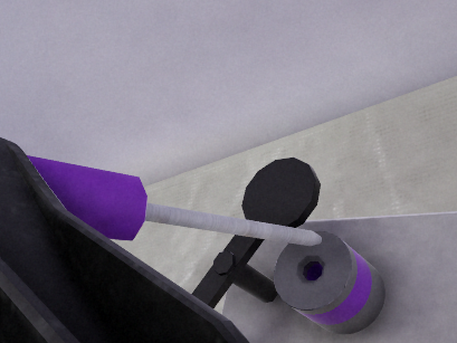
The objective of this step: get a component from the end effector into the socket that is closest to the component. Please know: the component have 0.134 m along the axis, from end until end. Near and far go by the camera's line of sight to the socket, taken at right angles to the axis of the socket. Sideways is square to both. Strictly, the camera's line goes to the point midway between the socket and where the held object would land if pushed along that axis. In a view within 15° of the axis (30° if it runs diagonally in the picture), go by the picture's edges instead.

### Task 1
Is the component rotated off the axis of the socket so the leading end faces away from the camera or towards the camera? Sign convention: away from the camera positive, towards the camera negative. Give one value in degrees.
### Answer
-1
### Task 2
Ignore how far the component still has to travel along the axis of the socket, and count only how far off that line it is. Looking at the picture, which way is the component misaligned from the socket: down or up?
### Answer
Up
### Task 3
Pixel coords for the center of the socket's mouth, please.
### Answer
(310,269)
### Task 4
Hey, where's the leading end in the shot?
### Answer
(319,239)
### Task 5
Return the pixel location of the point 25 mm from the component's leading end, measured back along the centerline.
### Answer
(260,230)
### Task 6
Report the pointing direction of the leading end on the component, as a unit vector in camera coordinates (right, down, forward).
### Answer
[0.88, 0.18, 0.45]
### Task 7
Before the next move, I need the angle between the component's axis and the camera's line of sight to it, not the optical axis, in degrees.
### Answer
43
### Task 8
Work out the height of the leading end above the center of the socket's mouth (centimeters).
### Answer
0.53
